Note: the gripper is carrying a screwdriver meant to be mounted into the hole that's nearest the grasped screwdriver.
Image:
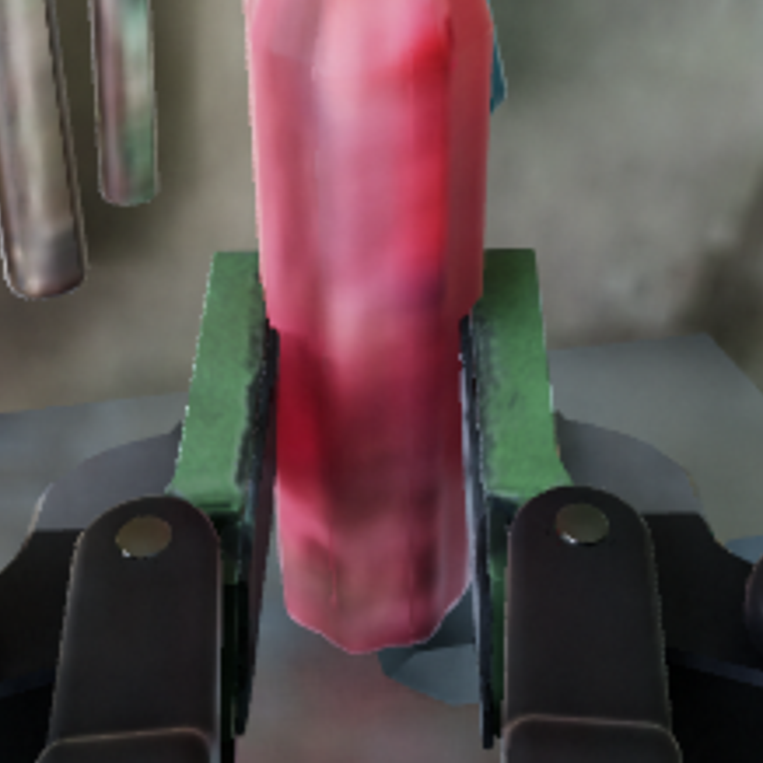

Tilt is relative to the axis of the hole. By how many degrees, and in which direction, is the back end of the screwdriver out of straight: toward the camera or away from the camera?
17°, toward the camera

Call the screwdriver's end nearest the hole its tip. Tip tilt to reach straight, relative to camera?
17° toward the camera.

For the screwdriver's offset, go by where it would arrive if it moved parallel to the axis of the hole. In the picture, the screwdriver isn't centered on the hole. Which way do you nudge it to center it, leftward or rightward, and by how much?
Rightward, 11.8 mm

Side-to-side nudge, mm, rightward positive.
11.8 mm

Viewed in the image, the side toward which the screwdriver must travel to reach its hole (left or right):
Right
